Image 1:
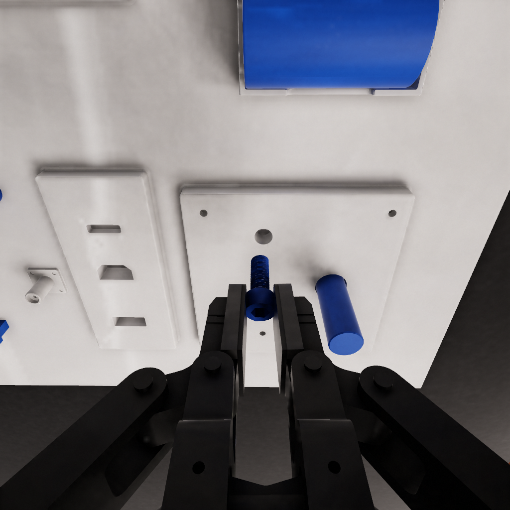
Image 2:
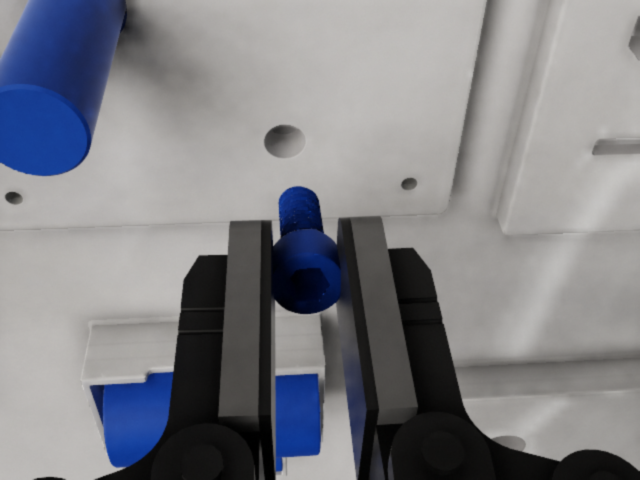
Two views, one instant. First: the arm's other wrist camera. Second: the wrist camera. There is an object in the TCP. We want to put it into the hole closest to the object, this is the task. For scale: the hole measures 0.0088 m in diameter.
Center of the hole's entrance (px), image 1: (263, 236)
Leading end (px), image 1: (259, 260)
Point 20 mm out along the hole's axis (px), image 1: (263, 259)
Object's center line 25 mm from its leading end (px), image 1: (260, 306)
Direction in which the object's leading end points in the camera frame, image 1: [0.01, -0.72, 0.70]
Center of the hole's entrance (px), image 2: (285, 142)
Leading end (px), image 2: (298, 202)
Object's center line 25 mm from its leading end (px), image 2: (306, 274)
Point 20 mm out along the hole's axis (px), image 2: (289, 201)
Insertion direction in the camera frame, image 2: [-0.08, -0.69, 0.72]
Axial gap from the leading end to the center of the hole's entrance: 20.7 mm
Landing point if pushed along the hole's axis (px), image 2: (293, 141)
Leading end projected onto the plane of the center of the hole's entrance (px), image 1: (259, 236)
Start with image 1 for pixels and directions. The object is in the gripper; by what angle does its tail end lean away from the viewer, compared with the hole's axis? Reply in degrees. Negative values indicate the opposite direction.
11
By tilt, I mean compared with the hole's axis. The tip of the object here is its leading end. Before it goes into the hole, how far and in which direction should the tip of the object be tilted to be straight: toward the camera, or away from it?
11° away from the camera
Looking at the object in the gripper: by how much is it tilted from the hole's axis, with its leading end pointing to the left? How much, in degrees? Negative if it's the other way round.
0
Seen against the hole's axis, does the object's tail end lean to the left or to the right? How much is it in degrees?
0°
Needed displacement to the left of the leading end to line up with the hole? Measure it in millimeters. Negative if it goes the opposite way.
-1.9
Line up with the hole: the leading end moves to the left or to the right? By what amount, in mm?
Right, 1.9 mm
